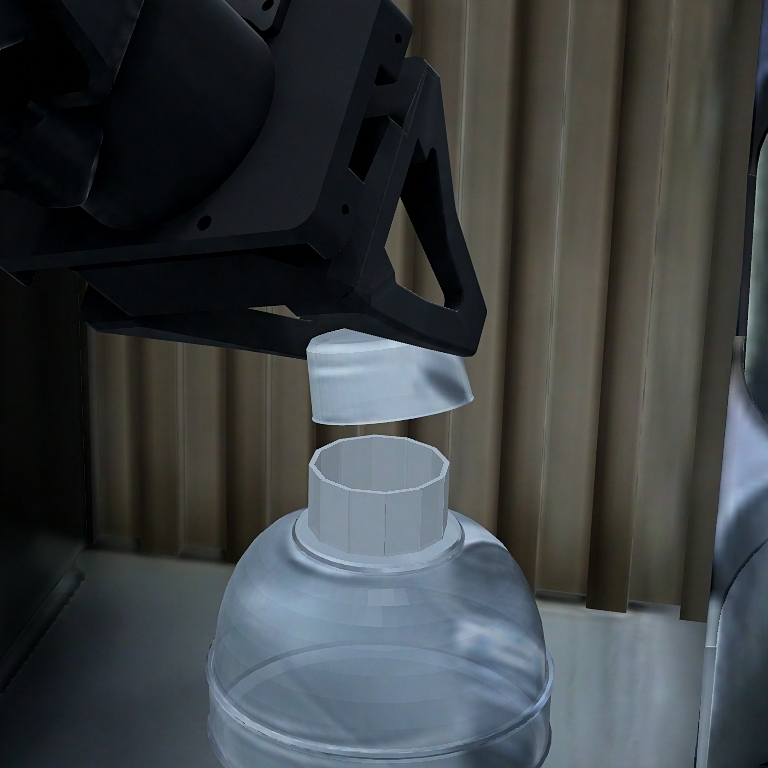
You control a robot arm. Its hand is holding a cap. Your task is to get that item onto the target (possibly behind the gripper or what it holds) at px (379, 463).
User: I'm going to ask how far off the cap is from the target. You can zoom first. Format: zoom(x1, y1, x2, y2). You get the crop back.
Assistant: zoom(250, 230, 580, 560)
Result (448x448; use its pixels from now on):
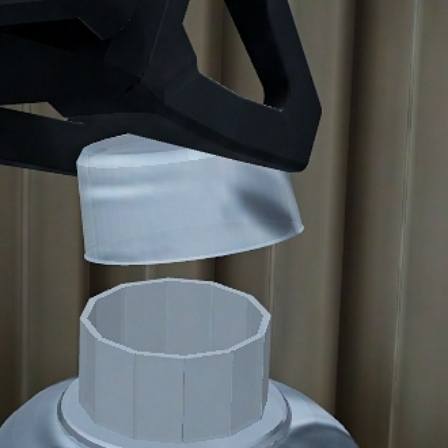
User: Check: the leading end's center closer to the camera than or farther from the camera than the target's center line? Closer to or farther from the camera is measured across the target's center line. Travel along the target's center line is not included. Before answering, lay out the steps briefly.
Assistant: Leading end at (194, 241), target at (175, 316)
Gap along the axis ≈ 10.2 mm
Pushed straight on, it lands at (192, 289)
Its miss has a component of 27.6 px farther from the camera
Scale that way ≈ 2.15 px/mm
Offset = 27.6 / 2.15 = 12.8 mm
Answer: Farther
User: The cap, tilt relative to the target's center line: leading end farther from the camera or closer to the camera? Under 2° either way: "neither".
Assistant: Closer
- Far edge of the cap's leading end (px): (198, 223)
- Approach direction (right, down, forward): [-0.02, 0.92, 0.38]
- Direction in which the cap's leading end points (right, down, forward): [0.13, 0.98, 0.15]
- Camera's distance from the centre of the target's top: 53.8 cm
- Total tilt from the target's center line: 16°
